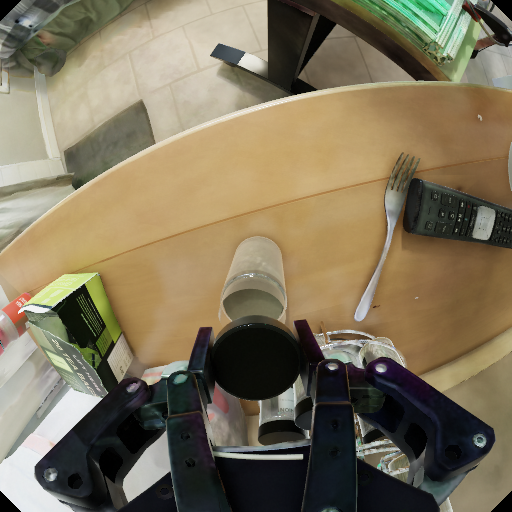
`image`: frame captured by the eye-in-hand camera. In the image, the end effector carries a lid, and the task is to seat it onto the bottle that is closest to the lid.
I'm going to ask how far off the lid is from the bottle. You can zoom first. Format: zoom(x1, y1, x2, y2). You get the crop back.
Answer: zoom(170, 260, 330, 420)
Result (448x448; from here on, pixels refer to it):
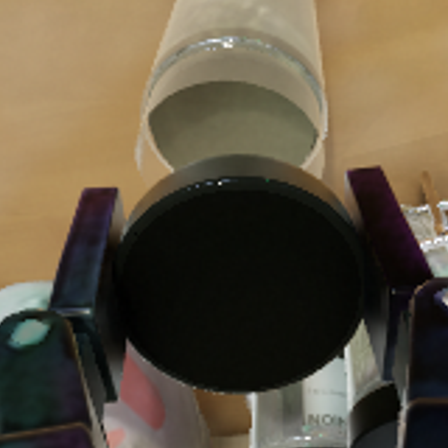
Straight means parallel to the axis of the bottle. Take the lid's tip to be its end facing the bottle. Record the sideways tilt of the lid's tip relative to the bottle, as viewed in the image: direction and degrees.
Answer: Left, 3°
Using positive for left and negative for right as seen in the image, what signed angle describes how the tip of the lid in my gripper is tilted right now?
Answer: 3°
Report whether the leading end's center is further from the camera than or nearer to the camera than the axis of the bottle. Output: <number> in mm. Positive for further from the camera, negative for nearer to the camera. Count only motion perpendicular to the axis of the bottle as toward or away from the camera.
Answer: +7
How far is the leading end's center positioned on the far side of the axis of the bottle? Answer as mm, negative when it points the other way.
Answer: +7
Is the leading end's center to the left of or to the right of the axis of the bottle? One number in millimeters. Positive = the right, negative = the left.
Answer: +4
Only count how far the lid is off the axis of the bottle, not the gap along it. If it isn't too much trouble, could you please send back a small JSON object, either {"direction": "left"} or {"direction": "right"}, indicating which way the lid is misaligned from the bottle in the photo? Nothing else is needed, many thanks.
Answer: {"direction": "right"}
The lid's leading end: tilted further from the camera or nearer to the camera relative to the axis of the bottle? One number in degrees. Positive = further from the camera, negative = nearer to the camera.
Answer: +18
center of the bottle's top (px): [232, 129]
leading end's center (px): [239, 264]
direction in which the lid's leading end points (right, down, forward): [-0.02, -0.08, 1.00]
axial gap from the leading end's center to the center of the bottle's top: 35 mm
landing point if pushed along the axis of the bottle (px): [247, 156]
